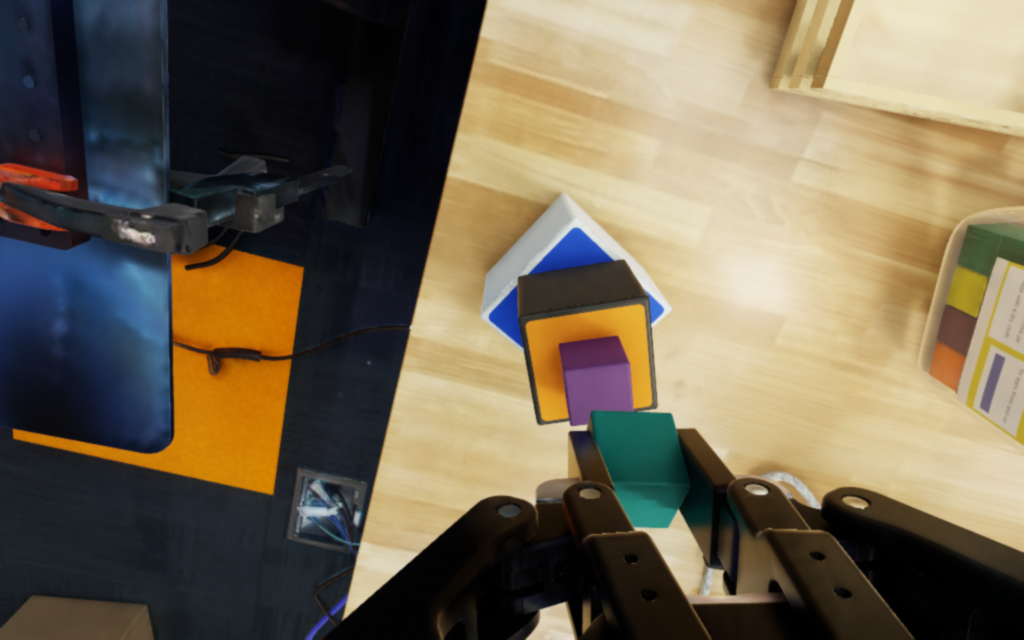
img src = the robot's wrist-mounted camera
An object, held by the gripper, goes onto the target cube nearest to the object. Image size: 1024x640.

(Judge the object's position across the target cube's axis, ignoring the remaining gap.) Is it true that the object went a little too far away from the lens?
No
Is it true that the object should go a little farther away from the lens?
Yes
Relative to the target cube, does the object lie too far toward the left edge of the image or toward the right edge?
It lies too far toward the right edge.
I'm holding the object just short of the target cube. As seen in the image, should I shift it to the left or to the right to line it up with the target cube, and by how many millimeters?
To the left, 4.2 mm
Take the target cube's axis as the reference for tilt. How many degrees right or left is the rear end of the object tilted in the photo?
5.9° left.
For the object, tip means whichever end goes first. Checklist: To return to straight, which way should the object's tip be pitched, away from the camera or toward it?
The tip should be pitched 19.2° away from the camera.
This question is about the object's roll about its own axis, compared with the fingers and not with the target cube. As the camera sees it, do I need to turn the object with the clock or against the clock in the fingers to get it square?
against
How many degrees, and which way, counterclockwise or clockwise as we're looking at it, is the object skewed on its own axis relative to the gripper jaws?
4.9 degrees clockwise
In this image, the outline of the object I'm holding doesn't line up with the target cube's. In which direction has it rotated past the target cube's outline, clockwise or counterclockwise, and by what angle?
Clockwise, 12.0°.
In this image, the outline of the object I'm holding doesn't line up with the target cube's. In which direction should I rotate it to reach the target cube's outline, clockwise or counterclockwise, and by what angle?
Counterclockwise, 12.0°.
